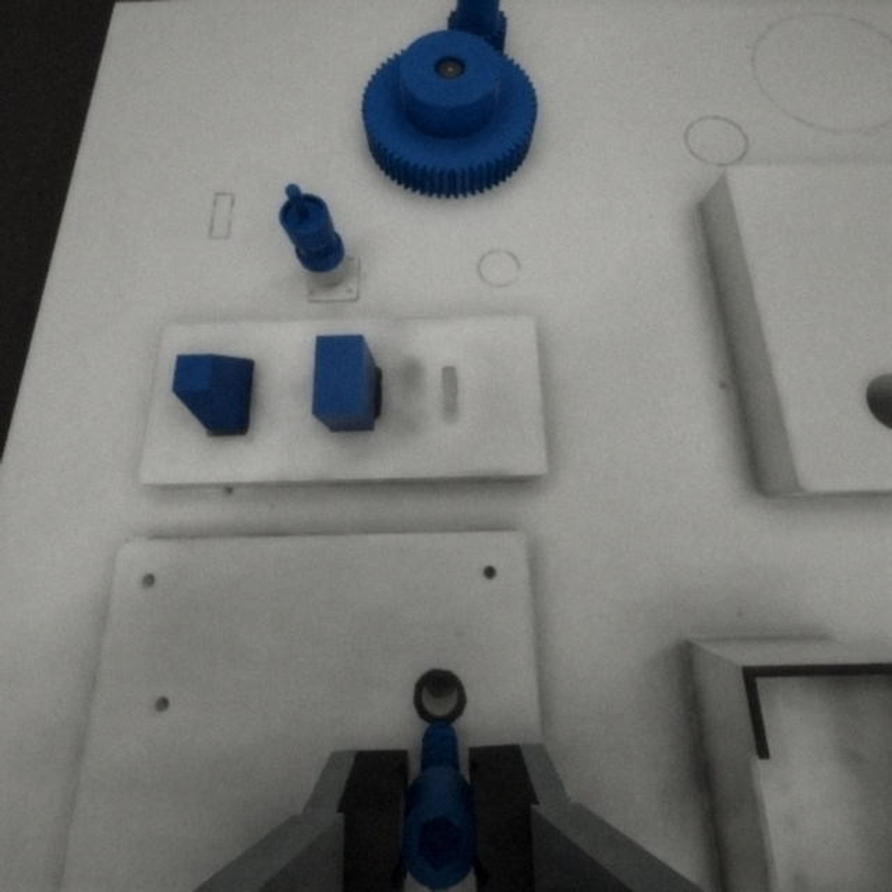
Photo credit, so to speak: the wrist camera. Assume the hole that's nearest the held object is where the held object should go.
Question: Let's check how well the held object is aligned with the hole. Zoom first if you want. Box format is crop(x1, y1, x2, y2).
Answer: crop(330, 630, 540, 840)
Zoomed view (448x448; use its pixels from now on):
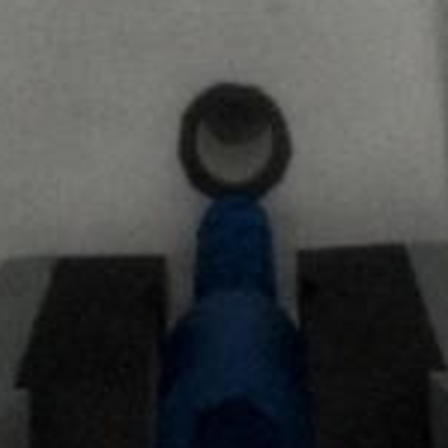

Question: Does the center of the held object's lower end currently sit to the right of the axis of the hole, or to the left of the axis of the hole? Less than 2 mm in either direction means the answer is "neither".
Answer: neither

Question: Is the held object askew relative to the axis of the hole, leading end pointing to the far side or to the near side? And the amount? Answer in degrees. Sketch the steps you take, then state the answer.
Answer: If it were straight, the held object would be seen about 27° from end-on
It's seen about 27° from end-on
Its tail end leans 27 - 27 = 0°
So: 0°

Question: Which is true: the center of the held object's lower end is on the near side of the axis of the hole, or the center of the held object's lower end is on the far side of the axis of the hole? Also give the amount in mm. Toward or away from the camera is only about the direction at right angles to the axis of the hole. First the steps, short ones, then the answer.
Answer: Leading end at [234, 233], hole at [234, 143]
Gap along the axis ≈ 1.1 mm
Pushed straight in, it lands at [235, 228]
Its miss has a component of 84.2 px to the far side
Scale that way ≈ 9.96 px/mm
Offset = 84.2 / 9.96 = 8.5 mm
So: 8.5 mm to the far side
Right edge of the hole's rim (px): [272, 146]
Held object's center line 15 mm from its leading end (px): [234, 328]
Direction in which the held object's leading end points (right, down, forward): [-0.01, 0.21, 0.98]
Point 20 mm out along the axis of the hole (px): [228, 246]
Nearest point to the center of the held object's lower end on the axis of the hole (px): [234, 147]
